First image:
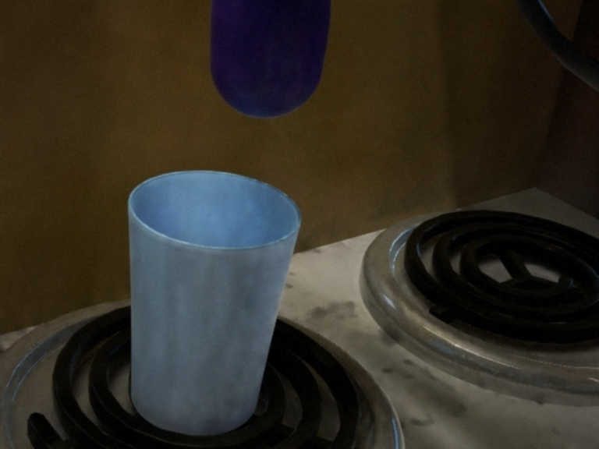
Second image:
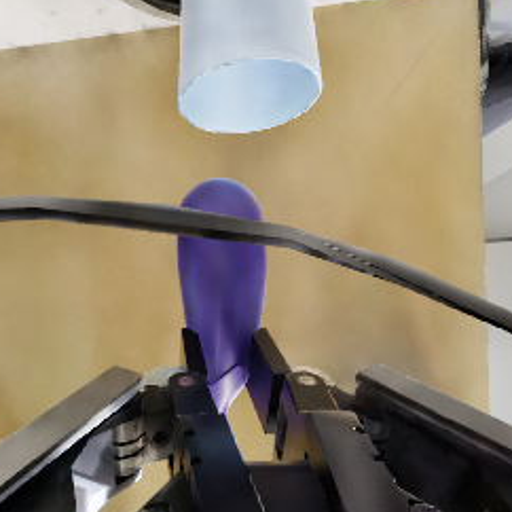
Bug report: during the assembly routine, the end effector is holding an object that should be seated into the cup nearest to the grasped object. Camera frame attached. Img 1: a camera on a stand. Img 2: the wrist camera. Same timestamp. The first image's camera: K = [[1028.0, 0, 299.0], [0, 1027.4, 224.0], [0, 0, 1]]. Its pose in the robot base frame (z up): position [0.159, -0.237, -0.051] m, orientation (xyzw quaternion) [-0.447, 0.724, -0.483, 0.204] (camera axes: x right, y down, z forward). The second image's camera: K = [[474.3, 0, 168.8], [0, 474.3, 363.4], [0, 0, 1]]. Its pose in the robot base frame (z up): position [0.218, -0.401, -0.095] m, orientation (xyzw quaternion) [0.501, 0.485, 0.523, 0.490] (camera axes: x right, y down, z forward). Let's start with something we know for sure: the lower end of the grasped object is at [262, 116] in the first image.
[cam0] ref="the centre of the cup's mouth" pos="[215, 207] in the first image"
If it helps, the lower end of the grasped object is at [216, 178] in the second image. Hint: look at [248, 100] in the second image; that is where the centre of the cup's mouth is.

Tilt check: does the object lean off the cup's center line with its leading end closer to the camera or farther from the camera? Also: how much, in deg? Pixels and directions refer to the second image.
6 degrees closer
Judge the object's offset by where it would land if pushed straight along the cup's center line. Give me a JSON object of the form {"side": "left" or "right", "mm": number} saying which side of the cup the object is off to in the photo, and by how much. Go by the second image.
{"side": "left", "mm": 12}
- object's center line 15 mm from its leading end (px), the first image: [265, 63]
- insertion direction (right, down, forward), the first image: [-0.14, 0.88, 0.45]
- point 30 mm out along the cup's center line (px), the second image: [252, 188]
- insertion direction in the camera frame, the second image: [-0.05, -1.00, -0.03]
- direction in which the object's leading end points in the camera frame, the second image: [-0.06, -0.99, -0.13]
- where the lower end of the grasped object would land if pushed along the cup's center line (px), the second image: [213, 103]
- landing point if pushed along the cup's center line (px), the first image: [251, 200]
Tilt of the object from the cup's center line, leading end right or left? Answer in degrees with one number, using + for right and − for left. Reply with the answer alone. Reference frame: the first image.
4
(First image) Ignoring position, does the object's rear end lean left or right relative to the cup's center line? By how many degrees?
4 degrees left
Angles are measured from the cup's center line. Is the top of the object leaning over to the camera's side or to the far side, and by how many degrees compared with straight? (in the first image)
To the far side, 5 degrees.
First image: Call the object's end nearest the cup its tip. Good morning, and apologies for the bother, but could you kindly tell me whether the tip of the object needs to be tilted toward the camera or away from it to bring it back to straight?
Away
